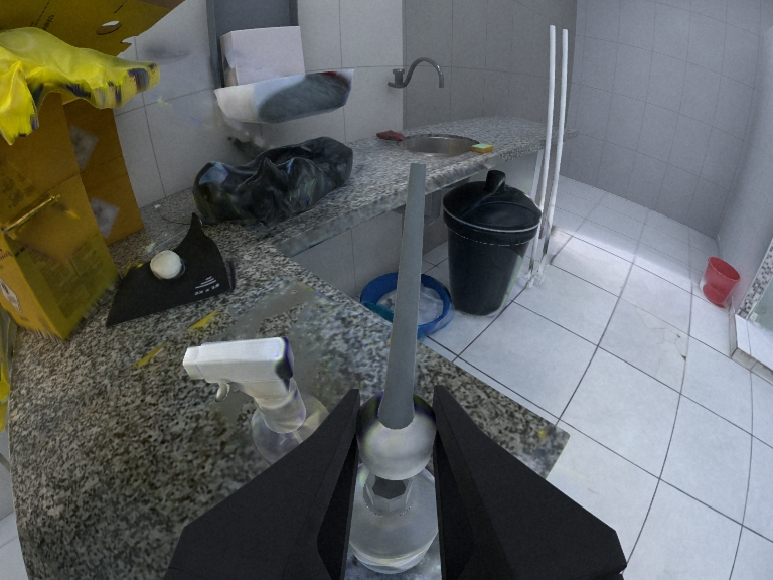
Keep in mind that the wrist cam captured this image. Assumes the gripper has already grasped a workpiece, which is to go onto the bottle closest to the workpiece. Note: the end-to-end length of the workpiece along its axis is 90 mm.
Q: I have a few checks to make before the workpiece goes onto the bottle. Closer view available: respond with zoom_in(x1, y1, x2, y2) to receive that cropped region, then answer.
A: zoom_in(250, 280, 550, 580)
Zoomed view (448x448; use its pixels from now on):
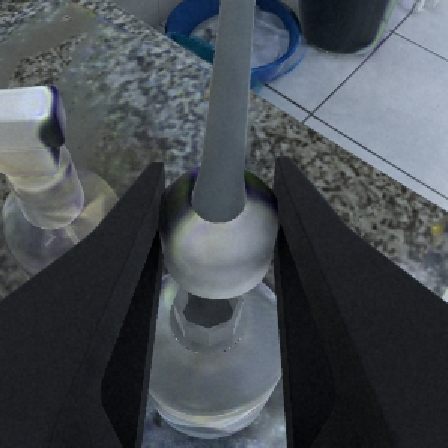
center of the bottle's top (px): (207, 300)
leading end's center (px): (217, 250)
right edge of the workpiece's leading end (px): (271, 249)
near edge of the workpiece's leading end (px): (218, 299)
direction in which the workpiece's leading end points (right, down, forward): [0.01, 0.78, 0.62]
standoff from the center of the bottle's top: 35 mm
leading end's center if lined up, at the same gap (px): (207, 249)
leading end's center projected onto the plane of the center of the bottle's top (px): (216, 301)

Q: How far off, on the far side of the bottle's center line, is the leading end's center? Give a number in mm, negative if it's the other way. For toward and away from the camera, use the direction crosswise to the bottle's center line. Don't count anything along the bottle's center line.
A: 0

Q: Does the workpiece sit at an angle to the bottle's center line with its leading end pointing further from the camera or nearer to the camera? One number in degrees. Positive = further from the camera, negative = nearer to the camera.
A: 1
